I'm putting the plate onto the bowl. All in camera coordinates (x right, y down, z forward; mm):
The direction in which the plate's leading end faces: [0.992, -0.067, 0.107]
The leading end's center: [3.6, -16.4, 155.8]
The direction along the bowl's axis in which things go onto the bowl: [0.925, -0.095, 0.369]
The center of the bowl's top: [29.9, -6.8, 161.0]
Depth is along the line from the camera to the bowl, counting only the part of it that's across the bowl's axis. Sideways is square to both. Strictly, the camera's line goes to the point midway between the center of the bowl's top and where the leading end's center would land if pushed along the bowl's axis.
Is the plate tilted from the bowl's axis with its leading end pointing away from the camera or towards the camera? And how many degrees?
16° towards
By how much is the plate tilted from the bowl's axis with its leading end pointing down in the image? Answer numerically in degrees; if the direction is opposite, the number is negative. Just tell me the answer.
+1
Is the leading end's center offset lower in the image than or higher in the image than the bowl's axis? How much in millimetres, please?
12.0 mm higher
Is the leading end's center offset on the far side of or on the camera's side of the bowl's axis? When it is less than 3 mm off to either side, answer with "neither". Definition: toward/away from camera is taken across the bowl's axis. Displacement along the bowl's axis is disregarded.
far side
